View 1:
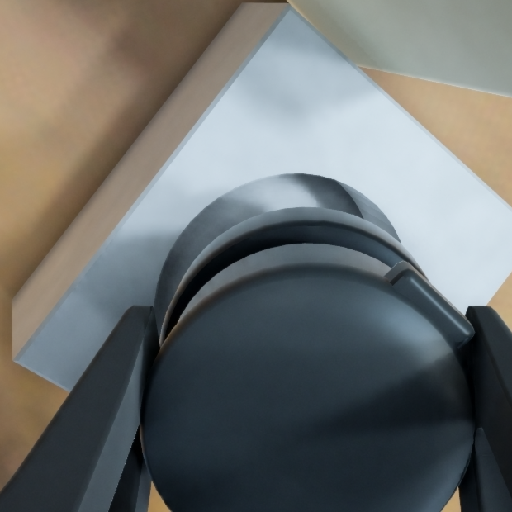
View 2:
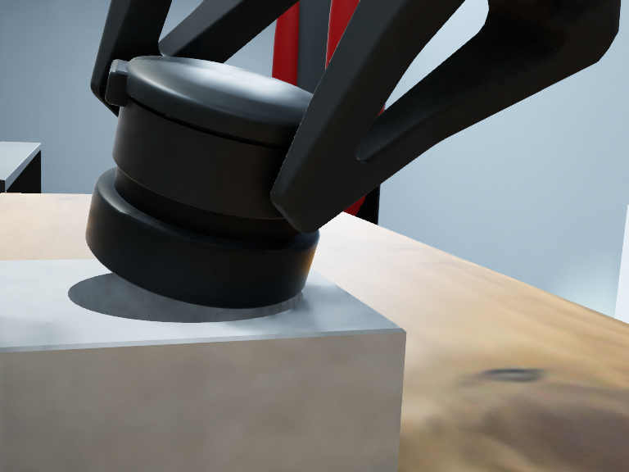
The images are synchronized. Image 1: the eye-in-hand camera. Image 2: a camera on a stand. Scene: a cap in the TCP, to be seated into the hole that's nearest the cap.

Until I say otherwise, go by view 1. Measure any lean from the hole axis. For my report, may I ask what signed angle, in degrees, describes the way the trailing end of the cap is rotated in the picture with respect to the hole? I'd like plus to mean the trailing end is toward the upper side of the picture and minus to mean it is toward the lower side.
+3°
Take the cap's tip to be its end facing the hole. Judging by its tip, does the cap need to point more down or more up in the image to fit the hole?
up
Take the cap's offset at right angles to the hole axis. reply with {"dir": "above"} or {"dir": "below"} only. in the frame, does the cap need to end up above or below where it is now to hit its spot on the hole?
{"dir": "above"}
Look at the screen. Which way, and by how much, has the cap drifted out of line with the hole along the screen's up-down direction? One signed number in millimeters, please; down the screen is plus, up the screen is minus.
+3.5 mm
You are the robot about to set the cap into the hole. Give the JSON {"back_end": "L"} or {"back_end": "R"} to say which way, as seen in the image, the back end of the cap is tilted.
{"back_end": "L"}
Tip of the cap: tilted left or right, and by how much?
Right by 16°
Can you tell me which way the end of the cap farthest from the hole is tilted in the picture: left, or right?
Left
